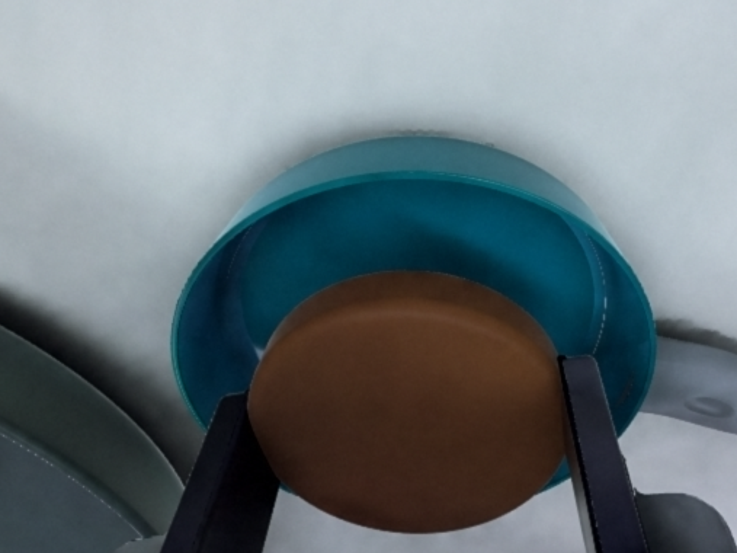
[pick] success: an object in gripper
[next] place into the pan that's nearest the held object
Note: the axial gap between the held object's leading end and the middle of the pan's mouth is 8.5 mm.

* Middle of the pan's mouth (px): (417, 386)
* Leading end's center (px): (413, 391)
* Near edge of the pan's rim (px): (426, 177)
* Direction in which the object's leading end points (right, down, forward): [0.00, -0.50, 0.87]
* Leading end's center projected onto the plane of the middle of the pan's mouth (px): (414, 362)
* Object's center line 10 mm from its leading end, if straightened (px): (412, 429)
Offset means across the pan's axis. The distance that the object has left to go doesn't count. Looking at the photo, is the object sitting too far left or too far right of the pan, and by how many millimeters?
Too far left, 0.9 mm
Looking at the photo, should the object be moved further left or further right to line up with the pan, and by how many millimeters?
Further right, 0.9 mm
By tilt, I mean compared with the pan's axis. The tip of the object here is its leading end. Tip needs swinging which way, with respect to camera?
Toward the camera.
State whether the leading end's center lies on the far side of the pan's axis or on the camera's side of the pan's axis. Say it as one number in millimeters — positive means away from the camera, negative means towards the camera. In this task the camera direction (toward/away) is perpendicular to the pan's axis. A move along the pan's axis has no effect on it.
-8.0
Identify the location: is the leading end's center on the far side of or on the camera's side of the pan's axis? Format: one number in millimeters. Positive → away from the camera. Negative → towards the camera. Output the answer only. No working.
-8.0
